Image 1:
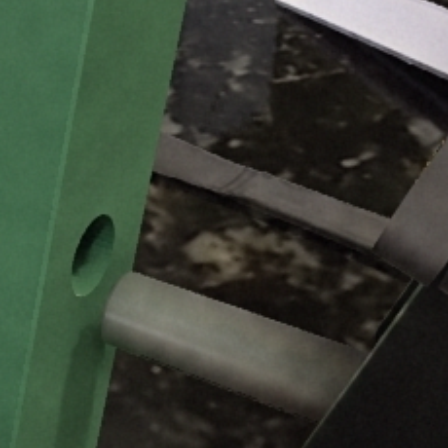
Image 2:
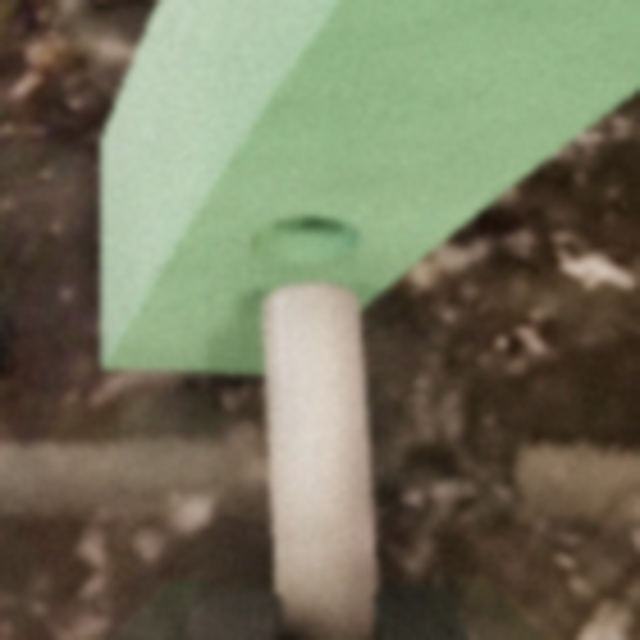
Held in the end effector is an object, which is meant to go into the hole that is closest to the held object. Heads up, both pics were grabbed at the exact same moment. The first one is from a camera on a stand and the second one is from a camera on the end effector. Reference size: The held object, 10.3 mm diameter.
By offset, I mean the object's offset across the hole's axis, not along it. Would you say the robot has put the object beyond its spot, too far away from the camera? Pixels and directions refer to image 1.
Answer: Yes
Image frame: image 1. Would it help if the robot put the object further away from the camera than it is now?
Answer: No
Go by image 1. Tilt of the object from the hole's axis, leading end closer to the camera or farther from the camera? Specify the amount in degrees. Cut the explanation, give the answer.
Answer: farther, 0.2°
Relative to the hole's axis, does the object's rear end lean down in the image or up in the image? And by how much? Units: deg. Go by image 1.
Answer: down, 0.1°
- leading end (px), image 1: [115, 306]
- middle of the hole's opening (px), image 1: [93, 255]
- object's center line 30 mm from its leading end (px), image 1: [329, 383]
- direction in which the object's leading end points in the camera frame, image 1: [-0.86, -0.29, 0.42]
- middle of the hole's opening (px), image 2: [305, 241]
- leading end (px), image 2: [310, 296]
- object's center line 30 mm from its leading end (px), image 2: [325, 567]
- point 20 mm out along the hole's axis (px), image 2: [316, 424]
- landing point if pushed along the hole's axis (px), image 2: [308, 269]
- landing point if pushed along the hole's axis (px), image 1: [94, 298]
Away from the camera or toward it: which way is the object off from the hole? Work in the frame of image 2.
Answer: away
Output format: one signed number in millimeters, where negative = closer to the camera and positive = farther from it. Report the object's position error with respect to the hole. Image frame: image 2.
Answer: 7.5
